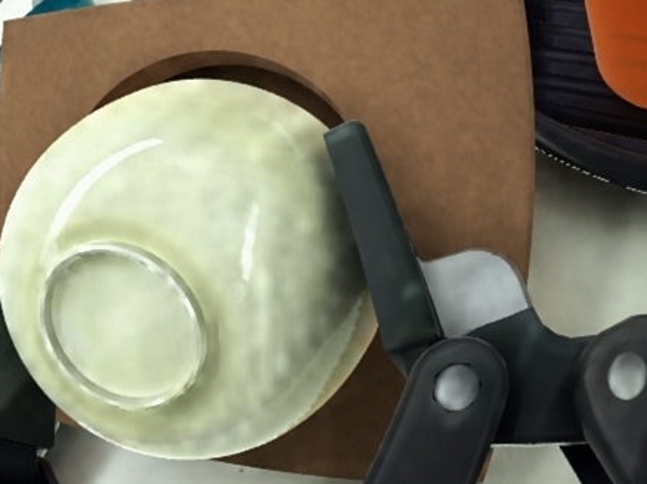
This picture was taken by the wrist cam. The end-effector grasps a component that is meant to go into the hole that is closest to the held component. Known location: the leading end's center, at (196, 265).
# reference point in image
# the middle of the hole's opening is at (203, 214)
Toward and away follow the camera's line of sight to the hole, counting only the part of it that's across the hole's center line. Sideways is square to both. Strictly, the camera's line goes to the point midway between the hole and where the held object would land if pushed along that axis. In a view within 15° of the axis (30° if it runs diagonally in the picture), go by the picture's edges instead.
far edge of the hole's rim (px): (69, 267)
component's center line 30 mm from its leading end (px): (135, 314)
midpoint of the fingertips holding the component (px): (159, 200)
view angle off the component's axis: 26 degrees
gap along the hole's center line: 15.1 mm
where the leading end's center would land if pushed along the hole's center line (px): (215, 254)
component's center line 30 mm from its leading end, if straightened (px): (139, 295)

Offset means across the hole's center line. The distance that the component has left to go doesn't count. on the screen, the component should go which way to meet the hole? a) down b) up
b

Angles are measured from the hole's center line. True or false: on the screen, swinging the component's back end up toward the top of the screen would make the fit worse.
False

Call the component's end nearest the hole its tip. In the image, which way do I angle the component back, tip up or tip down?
Tip down

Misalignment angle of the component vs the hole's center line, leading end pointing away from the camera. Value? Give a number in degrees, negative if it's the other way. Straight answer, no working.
-4

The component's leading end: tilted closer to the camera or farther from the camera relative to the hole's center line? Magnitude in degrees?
closer, 4 degrees
